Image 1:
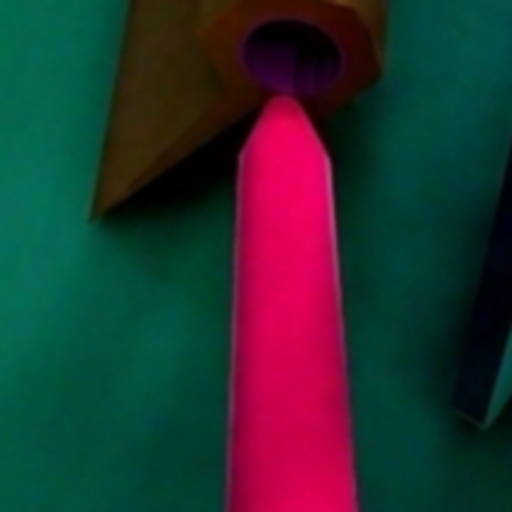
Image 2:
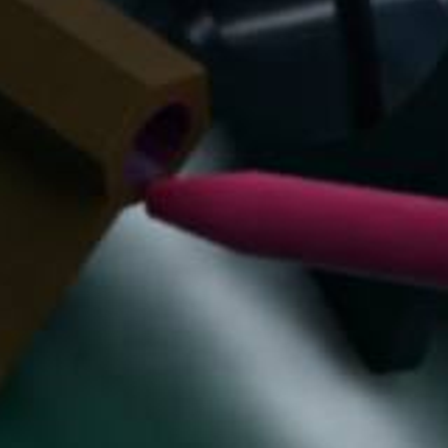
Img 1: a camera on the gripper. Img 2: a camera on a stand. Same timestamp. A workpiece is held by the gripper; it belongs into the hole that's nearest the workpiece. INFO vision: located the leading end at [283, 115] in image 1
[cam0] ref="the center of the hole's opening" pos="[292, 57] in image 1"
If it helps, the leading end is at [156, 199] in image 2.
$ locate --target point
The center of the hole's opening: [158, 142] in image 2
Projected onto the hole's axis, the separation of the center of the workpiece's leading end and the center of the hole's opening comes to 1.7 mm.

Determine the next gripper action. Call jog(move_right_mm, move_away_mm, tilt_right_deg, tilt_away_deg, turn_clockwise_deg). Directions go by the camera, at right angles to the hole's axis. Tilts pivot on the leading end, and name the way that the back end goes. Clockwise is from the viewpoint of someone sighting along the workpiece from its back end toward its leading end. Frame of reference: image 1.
jog(0.3, -5.8, -3, 24, 0)
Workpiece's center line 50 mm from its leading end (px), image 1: [289, 424]
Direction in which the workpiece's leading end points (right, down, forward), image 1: [-0.09, -0.66, 0.75]
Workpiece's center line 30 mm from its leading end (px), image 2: [405, 238]
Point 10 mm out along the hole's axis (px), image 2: [232, 193]
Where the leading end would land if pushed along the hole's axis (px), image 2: [143, 190]
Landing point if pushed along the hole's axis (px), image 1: [284, 101]
